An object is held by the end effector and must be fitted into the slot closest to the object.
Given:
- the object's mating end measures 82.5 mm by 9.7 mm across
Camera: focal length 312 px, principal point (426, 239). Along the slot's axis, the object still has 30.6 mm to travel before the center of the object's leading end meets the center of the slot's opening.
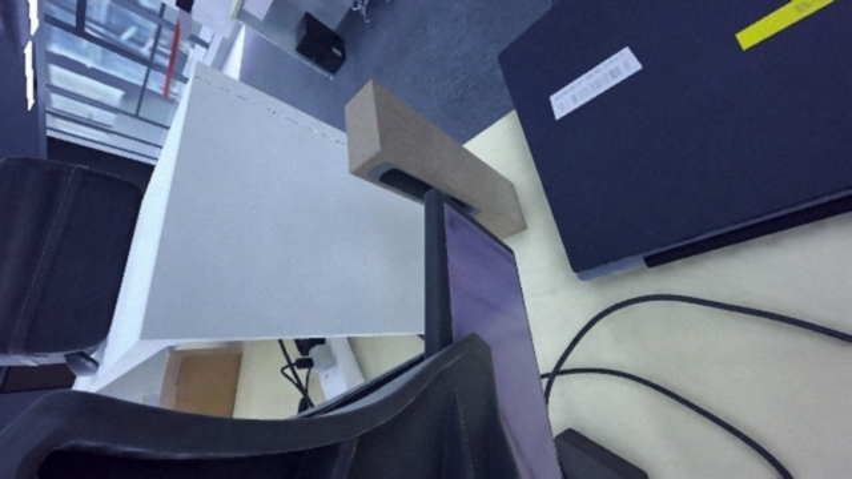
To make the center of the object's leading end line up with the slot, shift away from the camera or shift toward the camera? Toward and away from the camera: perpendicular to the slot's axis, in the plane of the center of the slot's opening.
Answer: away

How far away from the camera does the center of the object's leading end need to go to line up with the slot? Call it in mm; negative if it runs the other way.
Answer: 9.0

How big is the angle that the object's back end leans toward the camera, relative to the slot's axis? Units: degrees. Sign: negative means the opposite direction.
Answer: 15

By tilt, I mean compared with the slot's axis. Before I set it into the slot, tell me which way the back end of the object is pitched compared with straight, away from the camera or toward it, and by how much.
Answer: Toward the camera by 15°

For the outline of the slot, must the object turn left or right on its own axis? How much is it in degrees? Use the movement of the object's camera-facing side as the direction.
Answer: 0 degrees

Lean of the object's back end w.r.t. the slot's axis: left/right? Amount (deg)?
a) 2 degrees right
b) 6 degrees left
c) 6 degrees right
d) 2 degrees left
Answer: b

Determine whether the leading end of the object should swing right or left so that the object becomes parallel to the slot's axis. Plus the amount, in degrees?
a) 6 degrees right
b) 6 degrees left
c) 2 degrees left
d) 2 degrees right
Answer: b

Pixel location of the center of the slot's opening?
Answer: (432, 196)

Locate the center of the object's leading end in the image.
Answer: (473, 223)

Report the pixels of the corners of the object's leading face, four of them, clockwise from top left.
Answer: (424, 191), (435, 184), (513, 248), (502, 253)

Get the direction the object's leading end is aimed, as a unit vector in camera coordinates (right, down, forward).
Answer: [-0.01, -0.80, 0.60]

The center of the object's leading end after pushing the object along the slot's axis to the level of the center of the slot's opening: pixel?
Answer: (463, 181)

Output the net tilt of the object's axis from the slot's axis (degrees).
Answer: 16
